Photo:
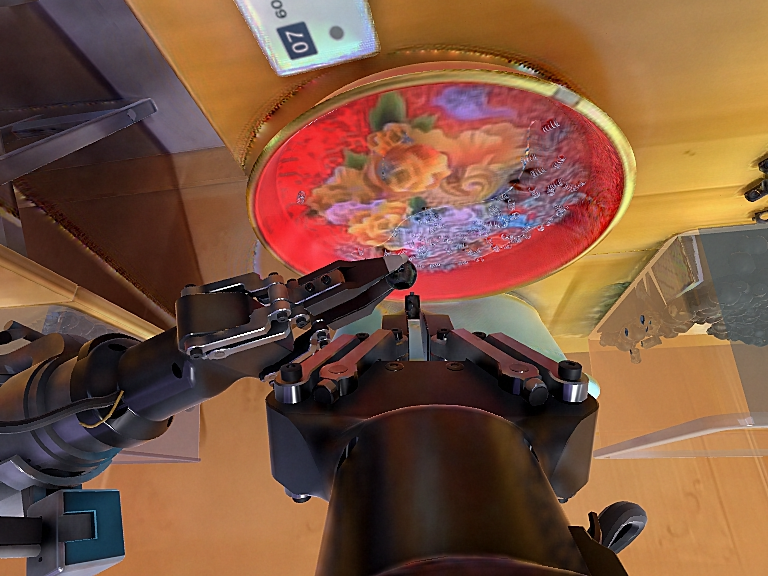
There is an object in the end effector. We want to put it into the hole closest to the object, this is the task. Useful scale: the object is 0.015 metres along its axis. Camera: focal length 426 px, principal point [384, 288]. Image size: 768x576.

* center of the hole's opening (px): [401, 285]
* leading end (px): [412, 292]
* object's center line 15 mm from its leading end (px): [412, 319]
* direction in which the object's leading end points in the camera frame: [-0.01, -0.99, 0.16]
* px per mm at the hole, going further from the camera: 0.8
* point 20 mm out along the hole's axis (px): [402, 319]
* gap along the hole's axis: 5.2 mm
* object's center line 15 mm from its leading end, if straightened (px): [413, 317]
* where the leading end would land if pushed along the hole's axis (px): [411, 283]

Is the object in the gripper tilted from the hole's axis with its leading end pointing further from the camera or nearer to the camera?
nearer

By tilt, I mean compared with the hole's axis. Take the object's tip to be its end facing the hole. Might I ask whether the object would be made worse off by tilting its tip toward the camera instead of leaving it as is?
Yes

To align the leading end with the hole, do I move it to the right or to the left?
left

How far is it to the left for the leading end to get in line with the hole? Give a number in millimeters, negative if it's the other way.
+5.7

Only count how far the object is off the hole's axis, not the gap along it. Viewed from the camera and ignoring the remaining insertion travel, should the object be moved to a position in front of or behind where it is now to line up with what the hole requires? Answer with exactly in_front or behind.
behind
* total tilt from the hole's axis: 16 deg
